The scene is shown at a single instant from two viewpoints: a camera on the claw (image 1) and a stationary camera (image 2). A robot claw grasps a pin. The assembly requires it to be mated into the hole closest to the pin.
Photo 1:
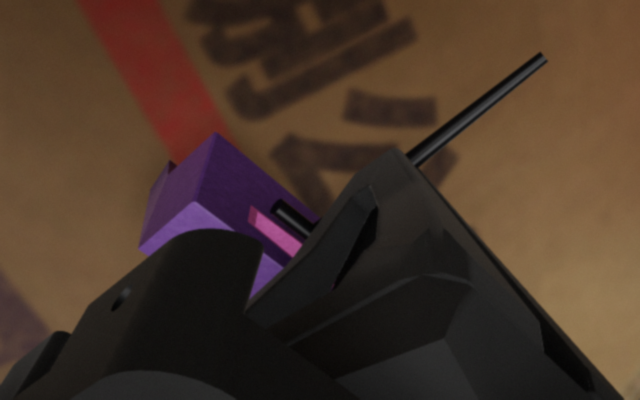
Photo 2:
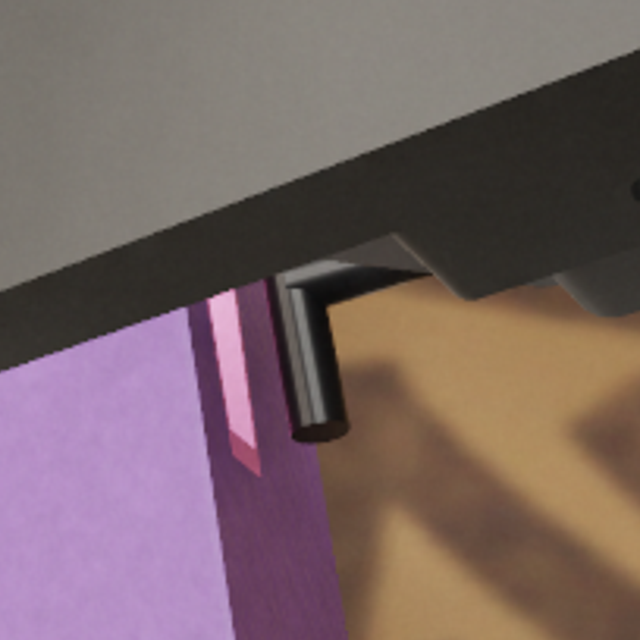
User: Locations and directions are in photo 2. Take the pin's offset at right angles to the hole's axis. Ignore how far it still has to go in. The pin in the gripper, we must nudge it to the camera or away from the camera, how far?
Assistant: To the camera, 1 mm.
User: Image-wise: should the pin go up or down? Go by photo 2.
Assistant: Up
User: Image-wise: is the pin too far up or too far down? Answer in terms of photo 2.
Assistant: Too far down
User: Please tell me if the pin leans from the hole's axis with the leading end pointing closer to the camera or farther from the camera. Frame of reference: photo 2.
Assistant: Closer
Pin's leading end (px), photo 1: (308, 241)
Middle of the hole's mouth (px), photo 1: (297, 250)
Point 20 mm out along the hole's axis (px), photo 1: (353, 209)
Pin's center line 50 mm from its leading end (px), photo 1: (460, 122)
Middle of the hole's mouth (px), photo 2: (218, 278)
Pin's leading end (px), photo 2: (264, 287)
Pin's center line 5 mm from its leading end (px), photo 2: (322, 270)
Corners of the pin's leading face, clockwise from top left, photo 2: (230, 132), (246, 153), (299, 447), (284, 431)
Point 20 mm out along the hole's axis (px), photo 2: (456, 210)
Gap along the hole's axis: 3 mm
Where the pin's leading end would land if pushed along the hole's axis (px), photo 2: (228, 297)
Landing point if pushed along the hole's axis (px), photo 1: (300, 248)
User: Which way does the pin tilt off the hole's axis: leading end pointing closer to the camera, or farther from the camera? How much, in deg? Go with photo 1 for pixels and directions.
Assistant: Closer, 1.4°
